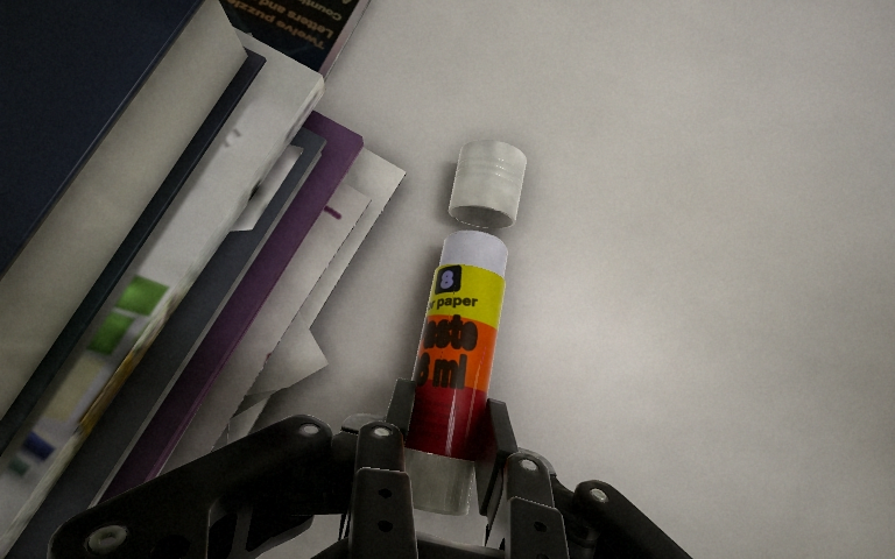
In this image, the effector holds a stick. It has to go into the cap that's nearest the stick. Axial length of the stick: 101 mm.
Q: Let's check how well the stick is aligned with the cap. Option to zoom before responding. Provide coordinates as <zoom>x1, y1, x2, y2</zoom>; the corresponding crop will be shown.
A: <zoom>340, 140, 690, 490</zoom>
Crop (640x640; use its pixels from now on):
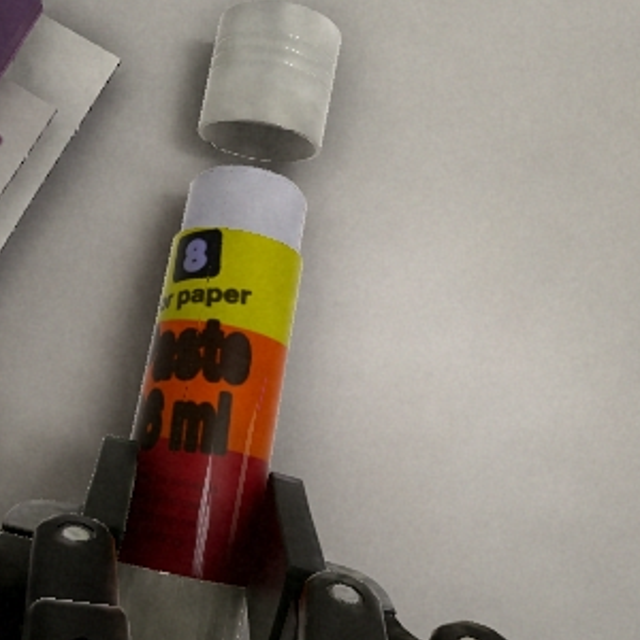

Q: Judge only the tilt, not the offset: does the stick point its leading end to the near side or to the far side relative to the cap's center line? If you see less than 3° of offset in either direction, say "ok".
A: Far side

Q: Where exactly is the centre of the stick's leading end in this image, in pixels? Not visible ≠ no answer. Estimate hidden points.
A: (250, 187)

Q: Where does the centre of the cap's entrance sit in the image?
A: (258, 142)

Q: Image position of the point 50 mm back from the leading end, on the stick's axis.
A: (209, 402)

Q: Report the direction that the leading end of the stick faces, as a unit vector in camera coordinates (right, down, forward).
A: [0.19, -0.93, 0.31]

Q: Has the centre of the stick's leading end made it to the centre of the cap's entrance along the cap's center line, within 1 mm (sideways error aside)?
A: No

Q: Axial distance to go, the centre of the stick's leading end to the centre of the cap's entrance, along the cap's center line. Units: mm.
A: 11.8 mm

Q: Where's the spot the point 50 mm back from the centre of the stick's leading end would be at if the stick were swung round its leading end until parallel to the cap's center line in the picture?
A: (208, 405)

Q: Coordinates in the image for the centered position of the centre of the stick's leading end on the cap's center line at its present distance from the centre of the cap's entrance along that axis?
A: (249, 190)

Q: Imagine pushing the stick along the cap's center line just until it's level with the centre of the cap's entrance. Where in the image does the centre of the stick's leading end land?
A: (259, 139)
